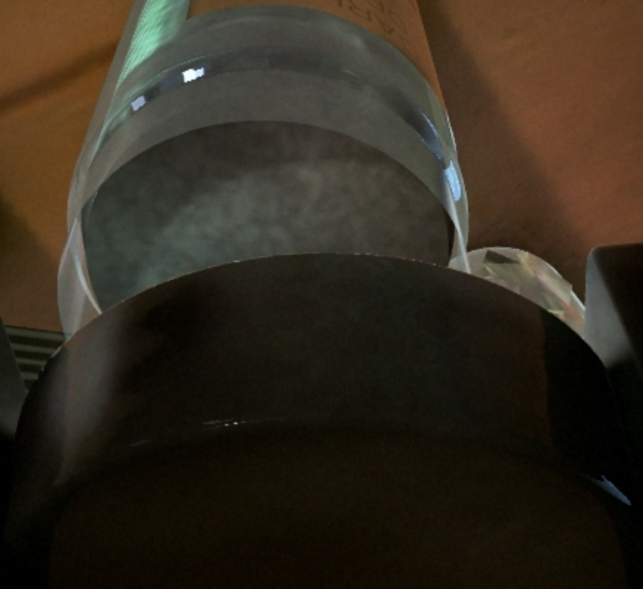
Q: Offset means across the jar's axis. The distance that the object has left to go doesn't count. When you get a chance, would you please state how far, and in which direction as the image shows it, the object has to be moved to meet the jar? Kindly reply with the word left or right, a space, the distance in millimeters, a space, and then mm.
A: left 4.7 mm
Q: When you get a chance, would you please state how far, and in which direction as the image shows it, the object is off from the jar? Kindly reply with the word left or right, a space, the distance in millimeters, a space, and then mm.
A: right 4.7 mm
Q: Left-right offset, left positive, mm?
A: -4.7 mm
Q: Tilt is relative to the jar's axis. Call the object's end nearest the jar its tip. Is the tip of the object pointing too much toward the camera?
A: Yes
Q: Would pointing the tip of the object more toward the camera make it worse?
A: Yes
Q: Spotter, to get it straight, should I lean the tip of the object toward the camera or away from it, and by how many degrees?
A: Away from the camera, 10.8°
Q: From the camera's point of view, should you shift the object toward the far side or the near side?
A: The far side
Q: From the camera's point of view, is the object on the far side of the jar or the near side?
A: The near side
